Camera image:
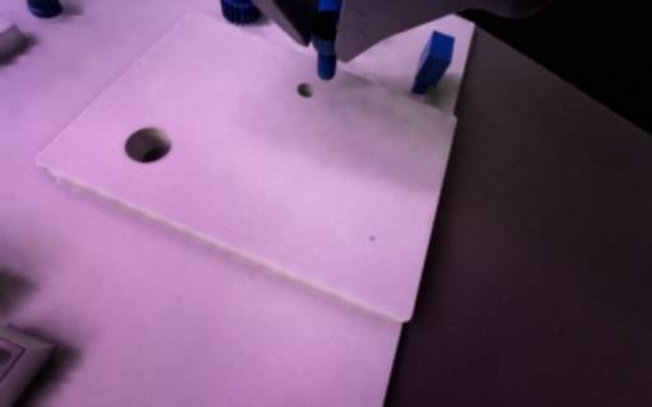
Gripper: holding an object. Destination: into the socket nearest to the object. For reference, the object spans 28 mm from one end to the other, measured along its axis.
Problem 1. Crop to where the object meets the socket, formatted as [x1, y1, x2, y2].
[260, 0, 420, 160]
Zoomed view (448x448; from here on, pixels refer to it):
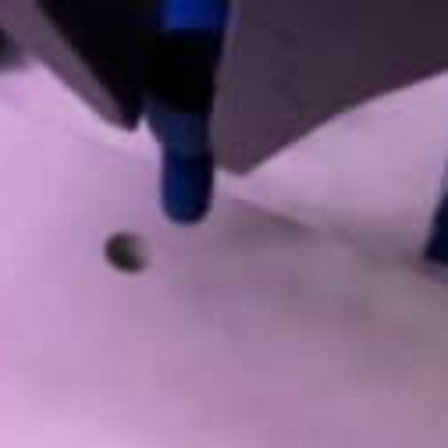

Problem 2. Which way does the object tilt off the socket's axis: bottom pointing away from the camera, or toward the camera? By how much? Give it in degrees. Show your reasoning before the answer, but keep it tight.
Bottom at (185,202)
20 mm back along its center line: (191,113)
If it were straight, that would be at (206,83)
The difference has a component of 26.3 px toward the camera
At about 4.76 px/mm, that's 26.3 / 4.76 = 5.5 mm
Its top leans asin(5.5 / 20) = 16° that way, so its bottom points away from the camera
Answer: away, 16°

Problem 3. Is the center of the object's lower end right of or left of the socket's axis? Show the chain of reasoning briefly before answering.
Bottom at (185,202), socket at (131,251)
Gap along the axis ≈ 11.1 mm
Pushed straight in, it lands at (176,254)
Its miss has a component of 45.2 px right
Scale that way ≈ 5.77 px/mm
Offset = 45.2 / 5.77 = 7.8 mm
Answer: right
